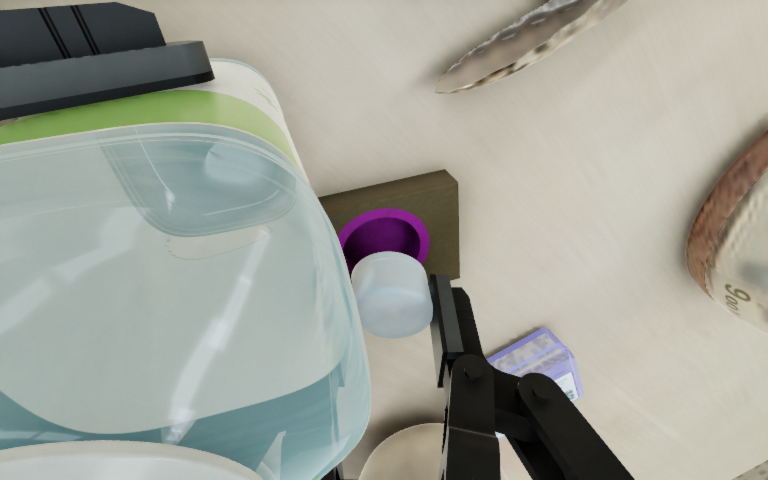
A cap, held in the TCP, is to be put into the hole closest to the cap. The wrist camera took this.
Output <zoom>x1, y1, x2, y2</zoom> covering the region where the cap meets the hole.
<zoom>270, 200, 430, 360</zoom>
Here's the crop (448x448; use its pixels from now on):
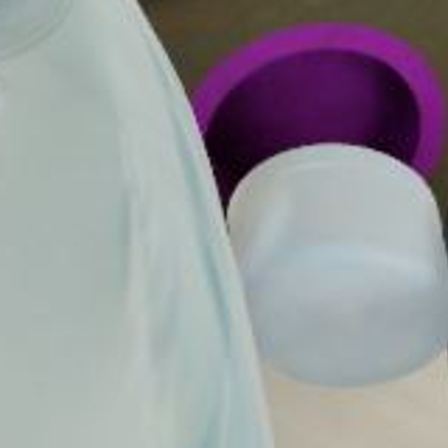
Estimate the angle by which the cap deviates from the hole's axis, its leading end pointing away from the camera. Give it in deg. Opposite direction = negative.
-3
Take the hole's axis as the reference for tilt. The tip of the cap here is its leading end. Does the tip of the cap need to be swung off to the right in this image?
No.
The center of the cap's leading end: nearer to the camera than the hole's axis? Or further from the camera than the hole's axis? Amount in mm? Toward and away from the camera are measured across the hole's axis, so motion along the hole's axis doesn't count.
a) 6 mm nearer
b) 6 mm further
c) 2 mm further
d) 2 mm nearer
b
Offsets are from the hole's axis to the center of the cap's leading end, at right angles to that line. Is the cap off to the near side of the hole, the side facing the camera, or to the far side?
far
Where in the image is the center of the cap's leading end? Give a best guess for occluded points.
[333, 220]
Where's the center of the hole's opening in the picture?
[314, 144]
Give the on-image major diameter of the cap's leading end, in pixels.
211 px
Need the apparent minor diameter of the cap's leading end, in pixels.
145 px
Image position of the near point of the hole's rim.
[280, 54]
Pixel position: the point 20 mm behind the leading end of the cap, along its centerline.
[332, 326]
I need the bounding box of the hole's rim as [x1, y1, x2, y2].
[203, 48, 420, 230]
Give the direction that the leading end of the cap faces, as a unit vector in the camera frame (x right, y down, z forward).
[0.02, -0.65, 0.76]
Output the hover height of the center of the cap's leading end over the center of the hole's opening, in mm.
12 mm
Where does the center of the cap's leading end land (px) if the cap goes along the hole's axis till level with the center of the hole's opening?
[315, 173]
